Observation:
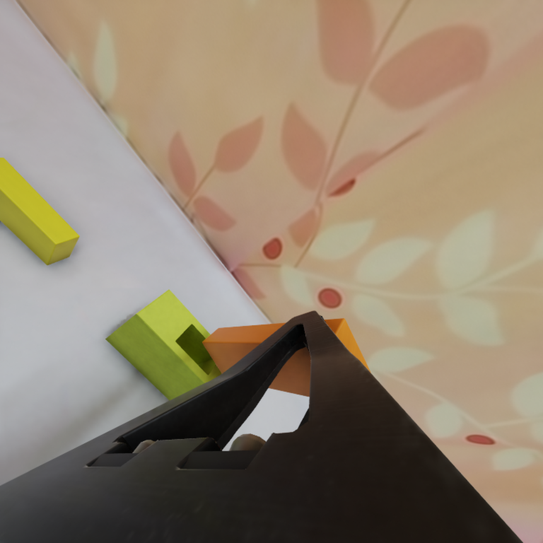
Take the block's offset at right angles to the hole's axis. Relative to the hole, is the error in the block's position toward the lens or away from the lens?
Away from the lens

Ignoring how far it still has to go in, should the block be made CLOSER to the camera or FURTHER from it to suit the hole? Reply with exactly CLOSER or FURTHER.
CLOSER

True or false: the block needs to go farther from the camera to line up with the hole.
False

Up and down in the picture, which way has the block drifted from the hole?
Down

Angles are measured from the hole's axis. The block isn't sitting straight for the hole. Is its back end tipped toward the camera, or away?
Toward

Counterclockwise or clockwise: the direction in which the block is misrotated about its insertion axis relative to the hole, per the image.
clockwise

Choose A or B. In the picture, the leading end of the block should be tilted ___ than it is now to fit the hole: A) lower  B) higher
A
